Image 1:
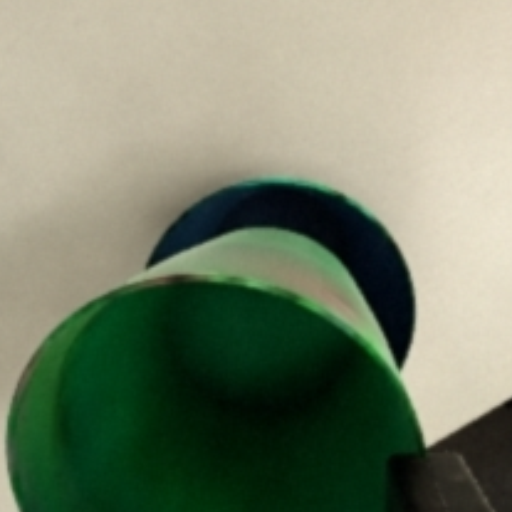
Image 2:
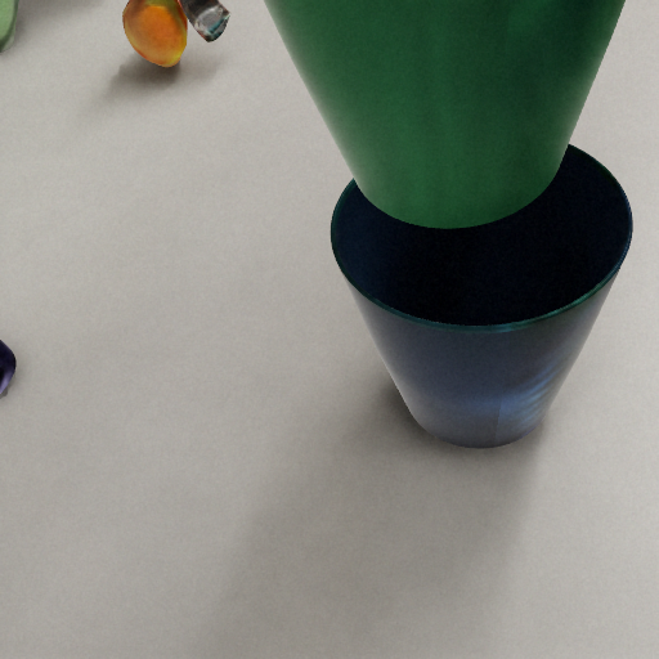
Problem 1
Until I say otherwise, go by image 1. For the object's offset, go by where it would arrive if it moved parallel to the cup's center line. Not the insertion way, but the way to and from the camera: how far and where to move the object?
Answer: 4.8 mm farther from the camera

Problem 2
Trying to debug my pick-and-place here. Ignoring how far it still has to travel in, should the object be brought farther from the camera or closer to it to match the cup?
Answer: Farther

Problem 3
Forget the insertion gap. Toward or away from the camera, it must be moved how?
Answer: Away from the camera

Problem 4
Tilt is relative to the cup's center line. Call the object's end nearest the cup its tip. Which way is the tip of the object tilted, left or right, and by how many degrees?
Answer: Right, 5 degrees

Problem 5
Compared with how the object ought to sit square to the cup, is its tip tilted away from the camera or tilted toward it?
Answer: Toward it

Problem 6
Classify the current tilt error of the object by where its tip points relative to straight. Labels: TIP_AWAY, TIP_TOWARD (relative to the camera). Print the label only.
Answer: TIP_TOWARD

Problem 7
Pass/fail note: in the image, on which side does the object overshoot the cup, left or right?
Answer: Left

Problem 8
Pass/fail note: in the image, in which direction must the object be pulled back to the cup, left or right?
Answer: Right

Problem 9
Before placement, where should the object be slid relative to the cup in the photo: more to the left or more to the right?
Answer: It should be slid more to the right.
